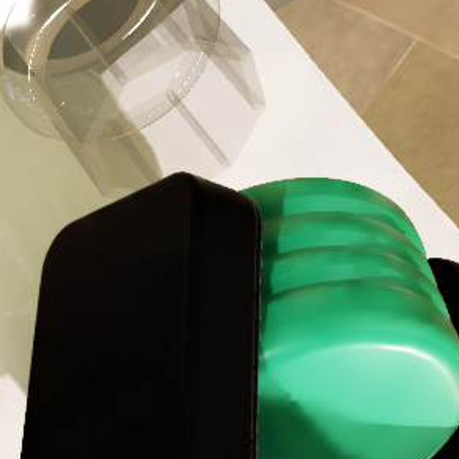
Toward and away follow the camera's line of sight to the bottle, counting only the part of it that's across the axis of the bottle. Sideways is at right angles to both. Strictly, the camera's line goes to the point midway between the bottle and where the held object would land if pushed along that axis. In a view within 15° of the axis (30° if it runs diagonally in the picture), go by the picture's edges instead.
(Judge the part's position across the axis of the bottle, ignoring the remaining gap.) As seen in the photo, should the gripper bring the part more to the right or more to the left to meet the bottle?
It should bring it more to the right.
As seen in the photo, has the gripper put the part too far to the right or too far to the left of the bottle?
It has put it too far to the left.
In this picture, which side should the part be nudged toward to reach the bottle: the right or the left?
It should be nudged toward the right.
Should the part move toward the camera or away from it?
away
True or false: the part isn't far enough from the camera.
True
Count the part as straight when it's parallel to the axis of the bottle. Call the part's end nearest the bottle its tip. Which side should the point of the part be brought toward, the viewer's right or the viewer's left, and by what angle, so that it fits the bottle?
The viewer's left, 16°
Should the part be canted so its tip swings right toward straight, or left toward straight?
Left
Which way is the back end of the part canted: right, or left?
It's canted left.
